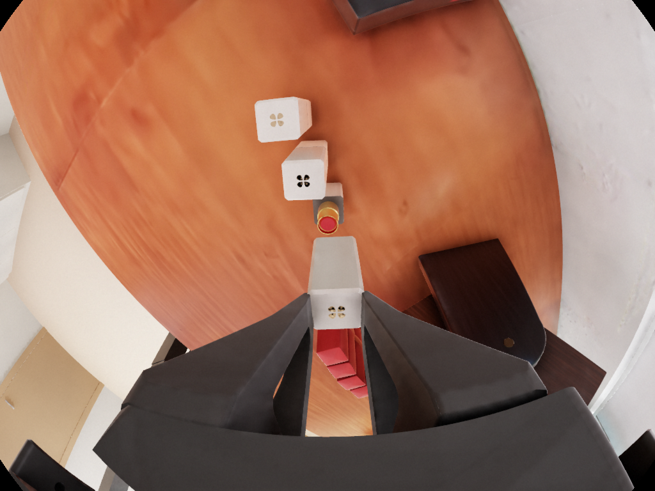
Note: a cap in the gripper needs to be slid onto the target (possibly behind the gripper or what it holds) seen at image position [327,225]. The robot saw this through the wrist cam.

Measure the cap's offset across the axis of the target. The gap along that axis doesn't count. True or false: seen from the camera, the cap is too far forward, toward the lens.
False
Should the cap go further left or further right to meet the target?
left
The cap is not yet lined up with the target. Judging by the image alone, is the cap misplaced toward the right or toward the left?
Toward the right
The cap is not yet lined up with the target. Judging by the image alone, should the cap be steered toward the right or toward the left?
Toward the left
